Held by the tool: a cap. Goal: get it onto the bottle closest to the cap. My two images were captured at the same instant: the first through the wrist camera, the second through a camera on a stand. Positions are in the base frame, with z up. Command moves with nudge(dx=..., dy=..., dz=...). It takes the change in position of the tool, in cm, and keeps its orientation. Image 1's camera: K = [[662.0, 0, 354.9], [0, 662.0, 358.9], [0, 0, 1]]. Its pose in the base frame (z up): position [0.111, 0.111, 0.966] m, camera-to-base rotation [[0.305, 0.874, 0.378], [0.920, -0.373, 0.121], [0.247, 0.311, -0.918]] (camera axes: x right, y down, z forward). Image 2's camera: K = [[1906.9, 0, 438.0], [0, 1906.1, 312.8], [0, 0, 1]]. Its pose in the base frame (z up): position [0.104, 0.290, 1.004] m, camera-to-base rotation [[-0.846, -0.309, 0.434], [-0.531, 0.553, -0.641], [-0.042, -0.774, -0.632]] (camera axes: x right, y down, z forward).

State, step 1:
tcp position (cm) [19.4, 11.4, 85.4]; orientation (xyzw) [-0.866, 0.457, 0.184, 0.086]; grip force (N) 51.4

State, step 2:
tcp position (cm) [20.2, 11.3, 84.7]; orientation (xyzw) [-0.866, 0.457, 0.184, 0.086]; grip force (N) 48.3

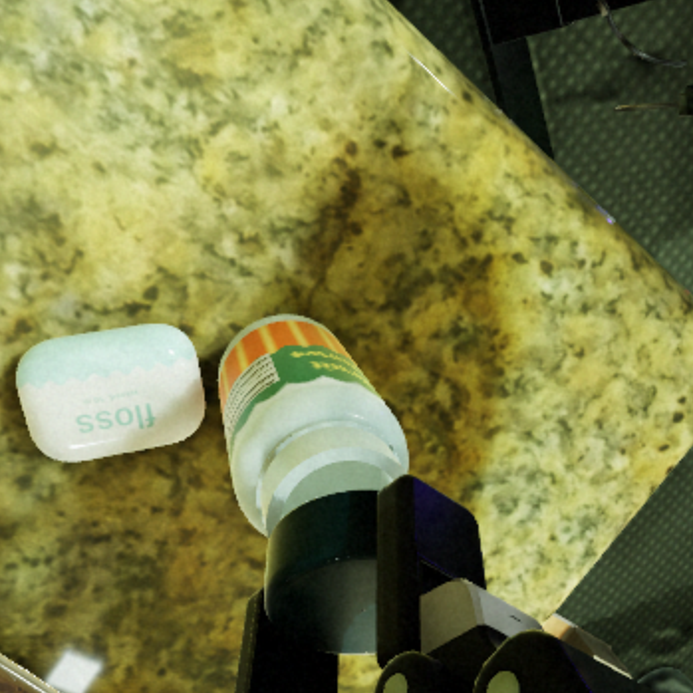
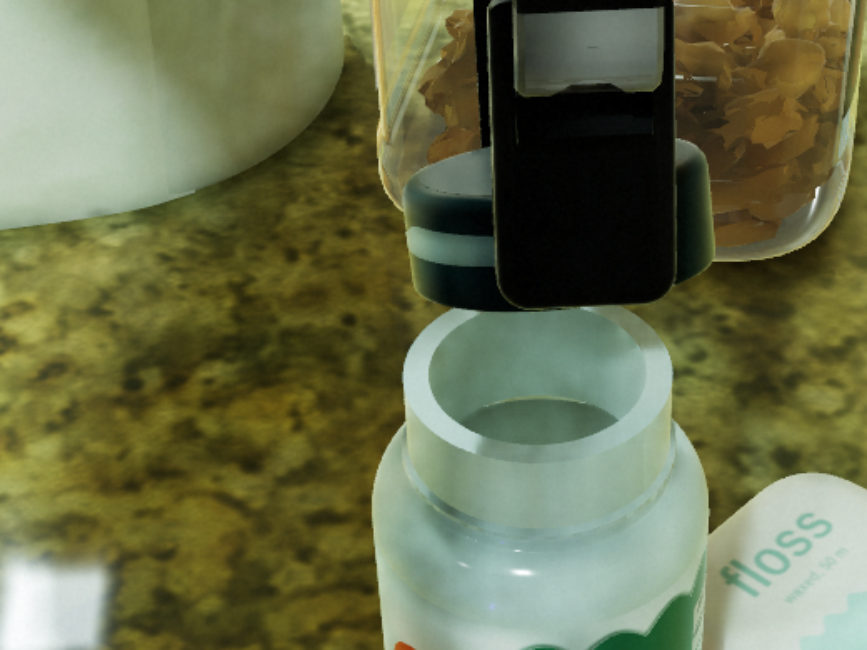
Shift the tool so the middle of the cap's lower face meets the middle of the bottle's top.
nudge(dx=0.5, dy=-0.1, dz=-2.1)
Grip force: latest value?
48.3 N
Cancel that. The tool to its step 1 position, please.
nudge(dx=-0.8, dy=0.1, dz=0.7)
